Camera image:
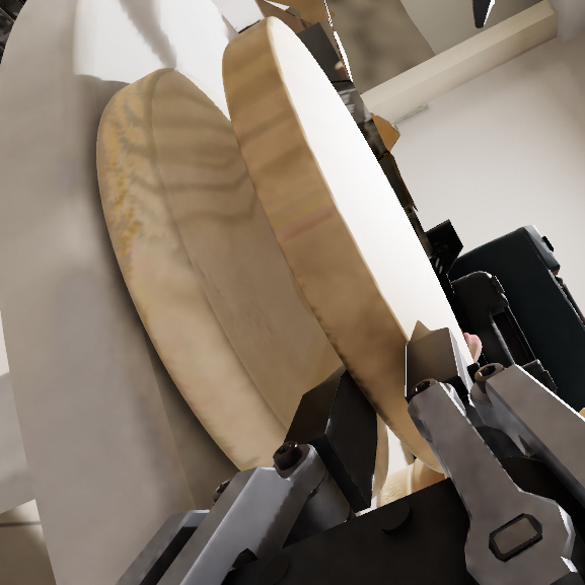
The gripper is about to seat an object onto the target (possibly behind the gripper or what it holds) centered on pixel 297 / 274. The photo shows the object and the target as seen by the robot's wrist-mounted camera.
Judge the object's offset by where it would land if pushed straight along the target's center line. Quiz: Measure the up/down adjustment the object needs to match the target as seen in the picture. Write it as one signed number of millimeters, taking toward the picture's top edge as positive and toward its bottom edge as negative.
+3 mm

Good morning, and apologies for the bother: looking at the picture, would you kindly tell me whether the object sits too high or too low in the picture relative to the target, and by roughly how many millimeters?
Too low, by 3 mm

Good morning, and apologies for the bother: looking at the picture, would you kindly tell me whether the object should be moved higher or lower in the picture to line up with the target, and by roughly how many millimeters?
Higher, by 3 mm

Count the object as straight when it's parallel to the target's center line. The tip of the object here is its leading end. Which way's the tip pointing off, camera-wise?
Away from the camera.
